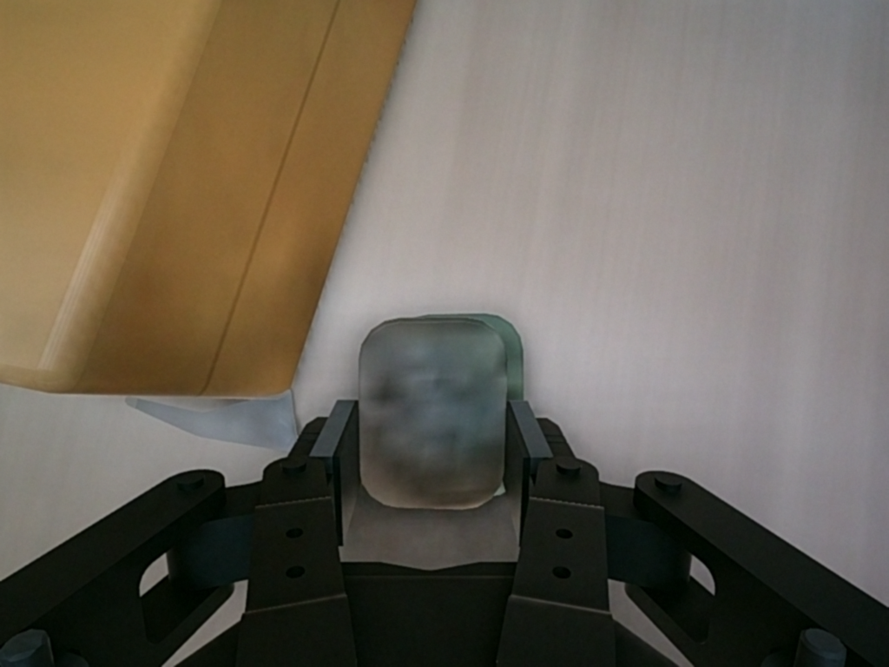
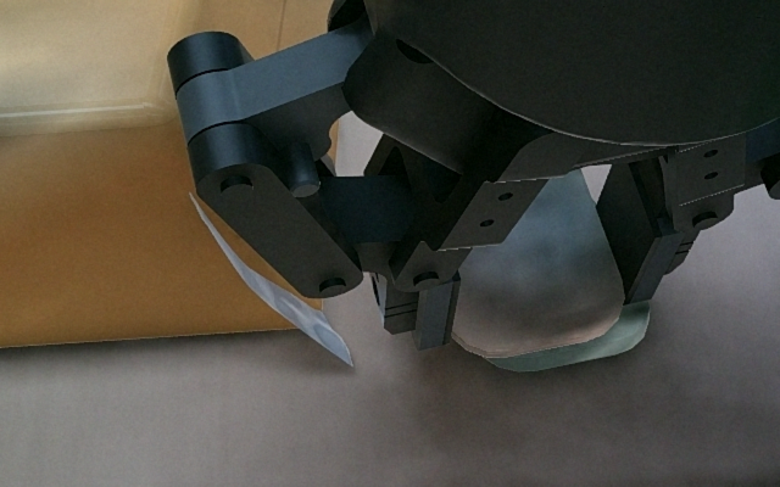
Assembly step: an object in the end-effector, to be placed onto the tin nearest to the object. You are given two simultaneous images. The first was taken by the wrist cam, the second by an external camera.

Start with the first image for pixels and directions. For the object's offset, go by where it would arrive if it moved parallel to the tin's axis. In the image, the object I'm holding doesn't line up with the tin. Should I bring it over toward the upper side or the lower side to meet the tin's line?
upper

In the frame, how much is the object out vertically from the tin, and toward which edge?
2.6 mm, toward the bottom edge

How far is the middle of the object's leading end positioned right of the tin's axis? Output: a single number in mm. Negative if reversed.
-7.3

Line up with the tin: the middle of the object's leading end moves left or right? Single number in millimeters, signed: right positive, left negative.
7.3

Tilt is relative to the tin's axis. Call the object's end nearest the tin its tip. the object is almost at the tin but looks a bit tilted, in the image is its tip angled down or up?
its tip is angled up.

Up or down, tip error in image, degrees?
Up 18.5°

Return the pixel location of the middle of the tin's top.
(457, 403)

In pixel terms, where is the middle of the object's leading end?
(432, 412)

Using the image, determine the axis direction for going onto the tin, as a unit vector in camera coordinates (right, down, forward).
[-0.02, 0.13, 0.99]

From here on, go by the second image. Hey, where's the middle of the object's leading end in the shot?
(511, 243)

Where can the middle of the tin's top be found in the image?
(539, 263)

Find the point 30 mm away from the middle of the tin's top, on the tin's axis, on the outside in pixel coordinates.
(541, 161)

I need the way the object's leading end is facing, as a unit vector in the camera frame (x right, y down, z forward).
[-0.02, 0.48, 0.87]

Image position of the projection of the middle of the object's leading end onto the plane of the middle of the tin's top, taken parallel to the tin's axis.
(511, 278)

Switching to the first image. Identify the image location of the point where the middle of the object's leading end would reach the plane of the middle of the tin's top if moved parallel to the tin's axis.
(432, 412)

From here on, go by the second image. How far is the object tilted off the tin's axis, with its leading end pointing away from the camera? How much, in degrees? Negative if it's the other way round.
17.7
